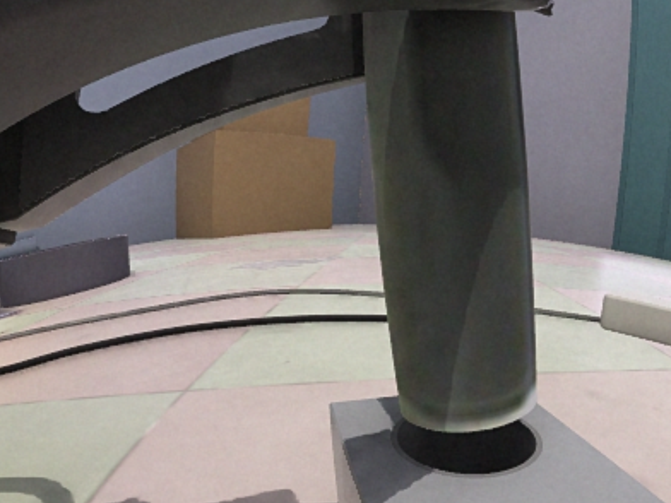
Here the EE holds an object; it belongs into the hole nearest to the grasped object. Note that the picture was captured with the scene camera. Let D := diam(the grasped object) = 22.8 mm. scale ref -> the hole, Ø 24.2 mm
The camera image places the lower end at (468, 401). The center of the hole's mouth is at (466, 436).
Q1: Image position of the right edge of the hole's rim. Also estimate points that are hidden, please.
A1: (536, 440)
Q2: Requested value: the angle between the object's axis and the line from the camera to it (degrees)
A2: 67°
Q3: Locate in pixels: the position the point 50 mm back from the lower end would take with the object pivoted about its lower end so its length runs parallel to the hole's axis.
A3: (493, 90)
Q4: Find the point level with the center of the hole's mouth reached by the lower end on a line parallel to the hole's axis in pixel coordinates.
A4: (466, 435)
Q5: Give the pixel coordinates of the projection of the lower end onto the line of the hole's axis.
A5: (469, 401)
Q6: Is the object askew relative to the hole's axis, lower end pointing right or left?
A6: right
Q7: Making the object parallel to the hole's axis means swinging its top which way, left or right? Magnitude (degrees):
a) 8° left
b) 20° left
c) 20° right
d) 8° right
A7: d
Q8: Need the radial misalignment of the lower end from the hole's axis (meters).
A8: 0.0002 m
